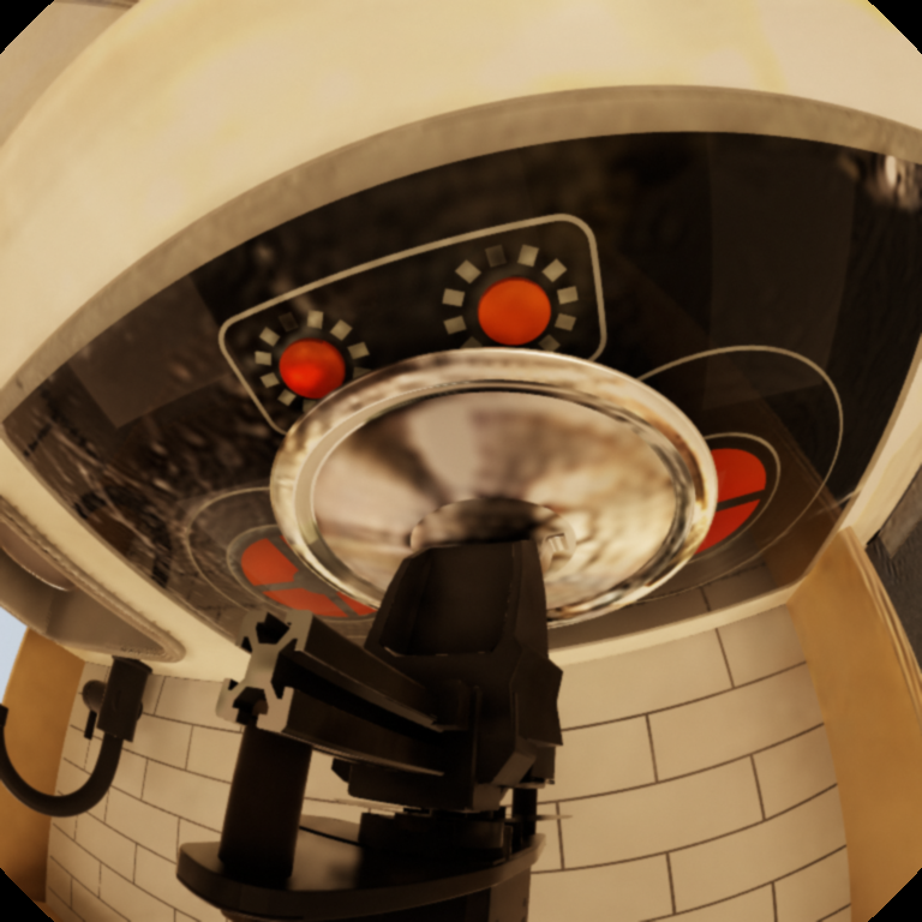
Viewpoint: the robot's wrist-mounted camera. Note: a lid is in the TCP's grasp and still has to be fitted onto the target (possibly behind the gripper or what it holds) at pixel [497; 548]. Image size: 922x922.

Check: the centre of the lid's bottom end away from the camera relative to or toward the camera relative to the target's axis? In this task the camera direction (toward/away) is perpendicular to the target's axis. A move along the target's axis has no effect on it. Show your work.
Leading end at (493, 537), target at (497, 548)
Gap along the axis ≈ 9.4 mm
Pushed straight on, it lands at (490, 506)
Its miss has a component of 42.3 px toward the camera
Scale that way ≈ 2.3 px/mm
Offset = 42.3 / 2.3 = 18.4 mm
Answer: Toward
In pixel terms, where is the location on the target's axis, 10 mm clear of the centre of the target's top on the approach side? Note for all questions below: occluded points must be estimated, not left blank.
(500, 579)
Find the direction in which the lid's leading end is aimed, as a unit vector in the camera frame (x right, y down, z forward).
[0.06, -0.71, 0.70]
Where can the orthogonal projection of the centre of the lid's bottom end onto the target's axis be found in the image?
(500, 577)
